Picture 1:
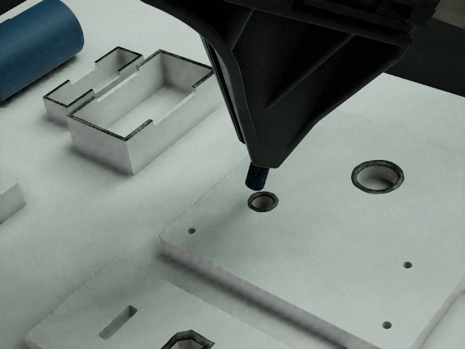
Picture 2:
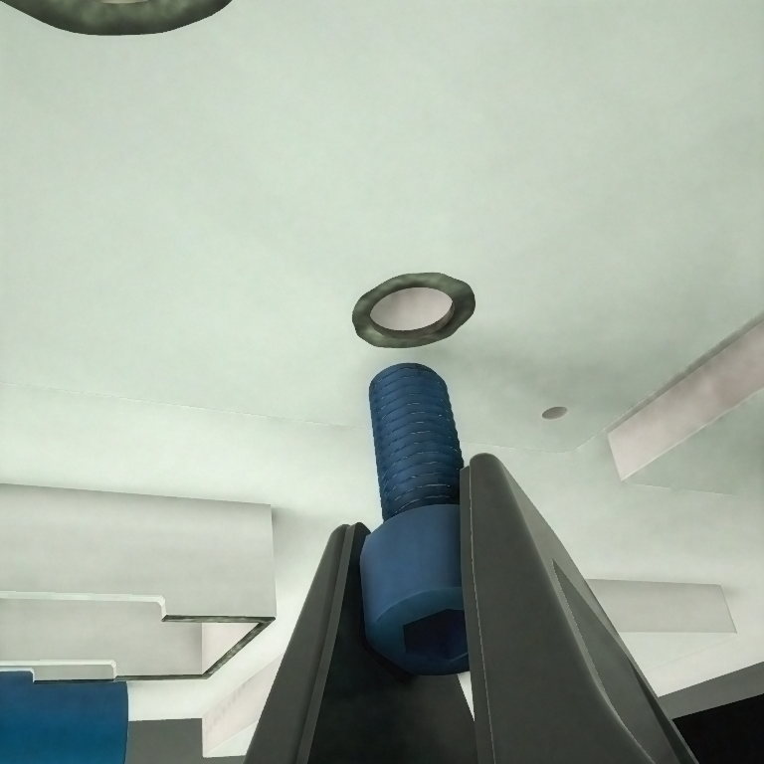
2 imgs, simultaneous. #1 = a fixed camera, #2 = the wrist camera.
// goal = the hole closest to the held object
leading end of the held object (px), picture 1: (254, 184)
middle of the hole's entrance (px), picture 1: (262, 201)
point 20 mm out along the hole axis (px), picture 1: (258, 163)
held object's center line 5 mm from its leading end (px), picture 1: (257, 175)
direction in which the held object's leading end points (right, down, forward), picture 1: [-0.19, 0.74, 0.65]
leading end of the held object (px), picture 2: (407, 391)
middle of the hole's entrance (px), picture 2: (411, 314)
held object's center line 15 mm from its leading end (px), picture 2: (426, 503)
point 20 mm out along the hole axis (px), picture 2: (442, 488)
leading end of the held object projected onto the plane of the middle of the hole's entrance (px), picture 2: (397, 331)
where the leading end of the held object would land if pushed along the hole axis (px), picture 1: (256, 198)
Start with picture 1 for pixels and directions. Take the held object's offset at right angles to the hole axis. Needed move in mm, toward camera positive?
2.2 mm
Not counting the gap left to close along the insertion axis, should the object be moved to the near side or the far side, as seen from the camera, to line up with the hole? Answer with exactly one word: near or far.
near
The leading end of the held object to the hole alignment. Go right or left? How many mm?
2.4 mm right
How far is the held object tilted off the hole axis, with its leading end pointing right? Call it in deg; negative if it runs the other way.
-17
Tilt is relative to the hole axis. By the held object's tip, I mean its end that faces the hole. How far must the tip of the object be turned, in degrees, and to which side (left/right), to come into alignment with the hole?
17 degrees, right
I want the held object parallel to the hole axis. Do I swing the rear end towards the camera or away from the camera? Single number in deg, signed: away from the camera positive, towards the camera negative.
3
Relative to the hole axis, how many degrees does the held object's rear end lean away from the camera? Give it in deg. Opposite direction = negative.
-3
